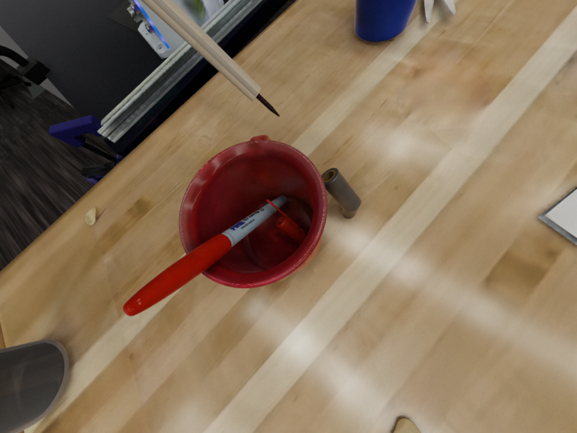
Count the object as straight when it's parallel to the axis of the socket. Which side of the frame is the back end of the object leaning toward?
Left
